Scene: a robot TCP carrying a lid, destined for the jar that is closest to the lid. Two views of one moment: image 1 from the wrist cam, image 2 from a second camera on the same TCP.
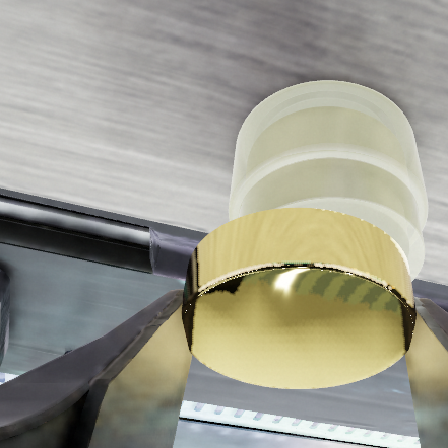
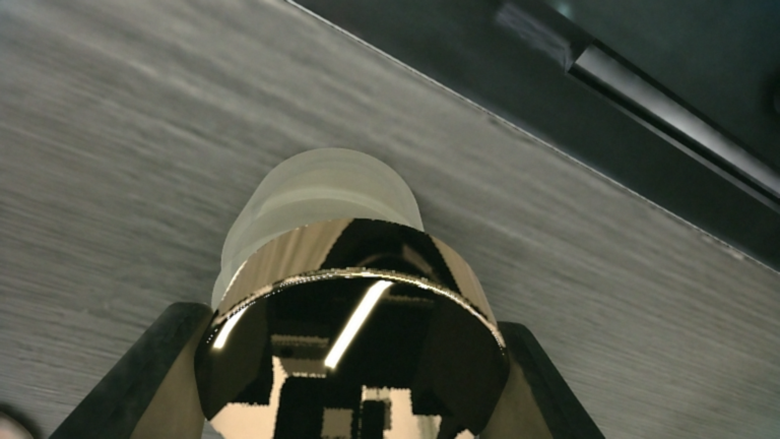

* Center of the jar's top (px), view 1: (329, 261)
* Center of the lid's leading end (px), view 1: (298, 280)
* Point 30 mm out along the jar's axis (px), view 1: (334, 373)
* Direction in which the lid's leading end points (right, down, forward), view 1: [0.00, -0.70, 0.71]
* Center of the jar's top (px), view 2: (322, 320)
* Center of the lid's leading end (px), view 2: (357, 330)
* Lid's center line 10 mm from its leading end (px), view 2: (356, 370)
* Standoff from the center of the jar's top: 0.45 cm
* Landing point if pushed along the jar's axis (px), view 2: (358, 315)
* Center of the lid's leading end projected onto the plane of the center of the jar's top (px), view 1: (298, 266)

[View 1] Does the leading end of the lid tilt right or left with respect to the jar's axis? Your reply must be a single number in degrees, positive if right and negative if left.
0

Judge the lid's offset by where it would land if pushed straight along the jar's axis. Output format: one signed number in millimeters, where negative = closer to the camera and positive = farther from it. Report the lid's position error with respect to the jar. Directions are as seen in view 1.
1.8
